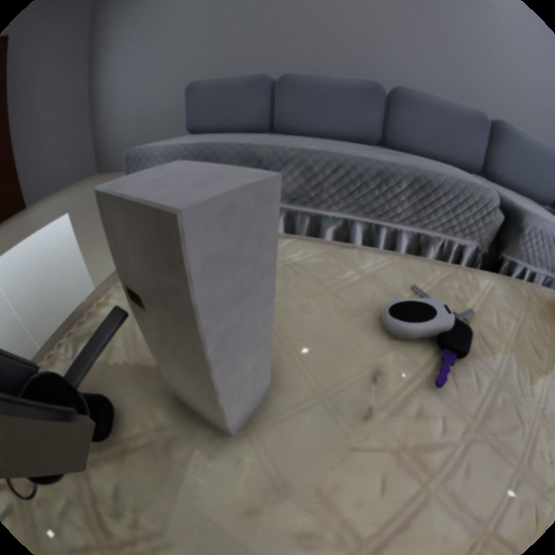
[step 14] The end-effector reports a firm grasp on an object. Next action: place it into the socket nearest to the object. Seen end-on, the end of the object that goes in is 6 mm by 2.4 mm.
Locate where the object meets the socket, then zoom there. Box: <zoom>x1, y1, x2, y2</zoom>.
<zoom>40, 250, 170, 380</zoom>
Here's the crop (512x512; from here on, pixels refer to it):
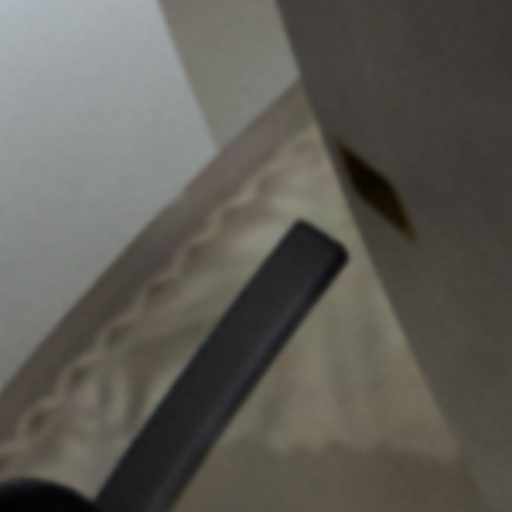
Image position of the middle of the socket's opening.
x=373, y=189
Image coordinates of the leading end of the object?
x=326, y=235
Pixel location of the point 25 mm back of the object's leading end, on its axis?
x=152, y=474
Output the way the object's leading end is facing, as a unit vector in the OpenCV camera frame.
[0.36, -0.69, 0.63]
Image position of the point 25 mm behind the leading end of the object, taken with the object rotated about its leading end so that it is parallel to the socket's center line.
x=92, y=408
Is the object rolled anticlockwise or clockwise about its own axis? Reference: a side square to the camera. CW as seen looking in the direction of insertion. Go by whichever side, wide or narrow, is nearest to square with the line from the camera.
Anticlockwise
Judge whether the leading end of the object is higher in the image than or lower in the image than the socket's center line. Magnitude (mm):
Lower, 1 mm
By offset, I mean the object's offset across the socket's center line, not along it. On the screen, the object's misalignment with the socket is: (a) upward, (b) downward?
(b) downward
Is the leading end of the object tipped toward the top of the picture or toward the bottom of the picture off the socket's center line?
Up
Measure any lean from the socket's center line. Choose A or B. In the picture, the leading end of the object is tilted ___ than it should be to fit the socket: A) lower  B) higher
B
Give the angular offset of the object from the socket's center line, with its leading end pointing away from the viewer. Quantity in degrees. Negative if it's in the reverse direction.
1
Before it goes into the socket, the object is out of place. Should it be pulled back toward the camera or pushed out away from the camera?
Pulled back
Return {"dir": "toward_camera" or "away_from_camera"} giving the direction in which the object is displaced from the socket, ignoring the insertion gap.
{"dir": "away_from_camera"}
